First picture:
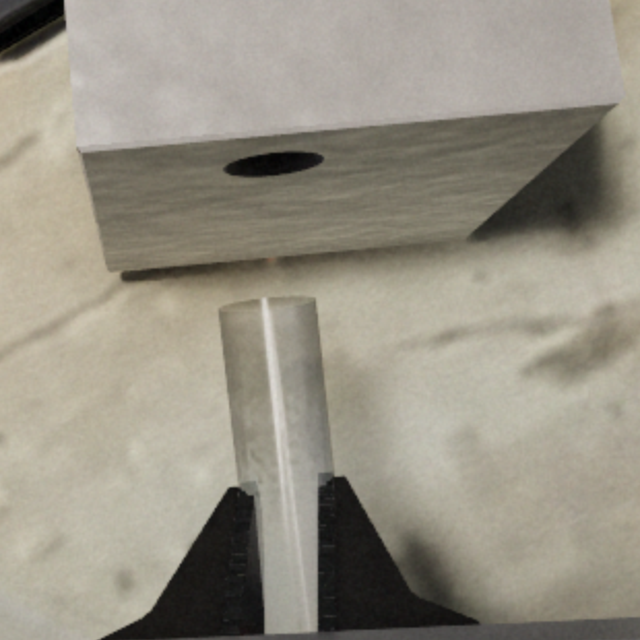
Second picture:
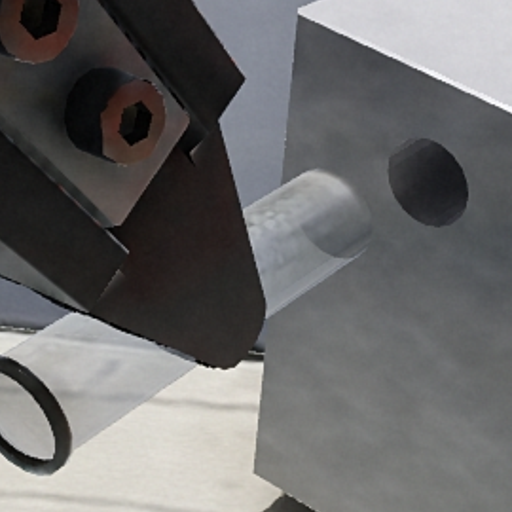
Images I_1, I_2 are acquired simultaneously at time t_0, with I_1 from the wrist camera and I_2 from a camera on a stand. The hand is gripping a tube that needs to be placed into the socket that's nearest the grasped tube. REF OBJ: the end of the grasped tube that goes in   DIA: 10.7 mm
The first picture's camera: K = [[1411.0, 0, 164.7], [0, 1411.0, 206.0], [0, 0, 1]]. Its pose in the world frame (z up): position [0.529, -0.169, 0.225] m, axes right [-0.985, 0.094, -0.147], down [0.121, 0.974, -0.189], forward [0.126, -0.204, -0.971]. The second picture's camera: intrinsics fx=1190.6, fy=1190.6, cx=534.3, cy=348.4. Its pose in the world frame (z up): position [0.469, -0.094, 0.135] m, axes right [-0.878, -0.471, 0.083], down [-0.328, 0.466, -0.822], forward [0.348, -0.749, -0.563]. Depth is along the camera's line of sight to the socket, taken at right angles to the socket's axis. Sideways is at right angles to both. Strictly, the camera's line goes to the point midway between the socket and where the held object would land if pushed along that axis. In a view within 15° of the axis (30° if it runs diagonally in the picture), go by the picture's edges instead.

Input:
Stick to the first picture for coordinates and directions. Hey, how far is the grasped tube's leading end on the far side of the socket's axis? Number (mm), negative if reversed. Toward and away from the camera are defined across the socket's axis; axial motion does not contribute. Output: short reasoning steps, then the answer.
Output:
The first picture: leading end at [266, 304], socket at [273, 164]
The second picture: leading end at [332, 214], socket at [427, 183]
Let g be the gap along the axis, d the offset away from the first picture's camera, and s the offset to the right in the first picture
s ≈ -2.5 mm
In the first picture it looks 15.1 mm out along the axis: 0.97 g + 0.23 d = 15.1
In the second picture it looks -2.9 mm across the axis (down is positive): 0.68 d + 0.73 s = -2.9
Solving: g = 15.9 mm, d = -1.6 mm
So: -1.6
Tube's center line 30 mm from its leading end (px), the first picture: [298, 586]
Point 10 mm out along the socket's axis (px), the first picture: [283, 251]
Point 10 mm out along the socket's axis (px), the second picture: [380, 214]
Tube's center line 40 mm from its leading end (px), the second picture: [52, 393]
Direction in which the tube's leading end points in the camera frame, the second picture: [0.47, -0.47, 0.75]
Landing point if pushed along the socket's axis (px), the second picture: [411, 164]
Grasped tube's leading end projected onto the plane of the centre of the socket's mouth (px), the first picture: [251, 163]
